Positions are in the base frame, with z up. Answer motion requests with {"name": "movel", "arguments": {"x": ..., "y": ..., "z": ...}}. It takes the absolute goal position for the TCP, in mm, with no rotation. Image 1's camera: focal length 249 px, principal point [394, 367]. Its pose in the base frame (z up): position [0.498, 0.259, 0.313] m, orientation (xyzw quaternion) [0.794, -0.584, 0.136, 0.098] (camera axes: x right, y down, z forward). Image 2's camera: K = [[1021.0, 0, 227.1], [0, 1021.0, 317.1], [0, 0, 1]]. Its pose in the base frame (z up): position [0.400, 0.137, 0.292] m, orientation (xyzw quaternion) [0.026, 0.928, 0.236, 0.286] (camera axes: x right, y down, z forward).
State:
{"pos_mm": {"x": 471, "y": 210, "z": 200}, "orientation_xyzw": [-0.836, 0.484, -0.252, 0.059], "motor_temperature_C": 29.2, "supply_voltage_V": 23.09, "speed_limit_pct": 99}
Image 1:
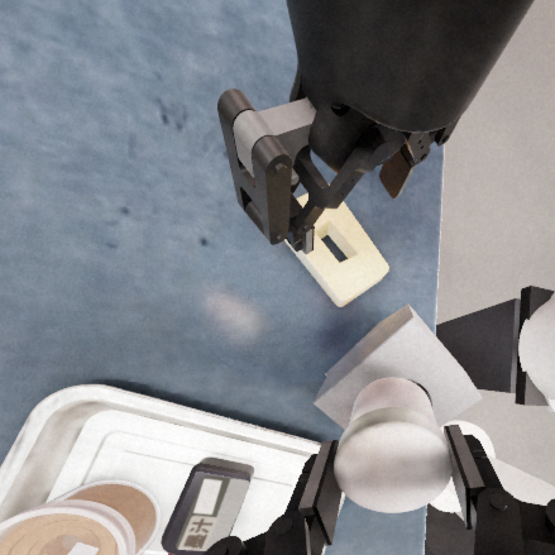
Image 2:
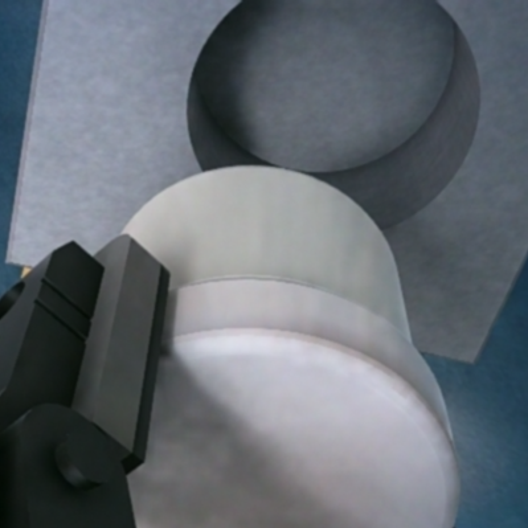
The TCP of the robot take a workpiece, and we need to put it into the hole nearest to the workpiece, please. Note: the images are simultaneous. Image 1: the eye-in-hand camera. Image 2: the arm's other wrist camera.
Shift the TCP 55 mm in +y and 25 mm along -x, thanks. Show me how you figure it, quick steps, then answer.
Now at {"x": 471, "y": 210, "z": 200}
Move by {"x": -25, "y": 55, "z": 0}
x: 471 - 25 = 446
y: 210 + 55 = 265
z: 200 + 0 = 200
Final answer: {"name": "movel", "arguments": {"x": 446, "y": 265, "z": 200}}
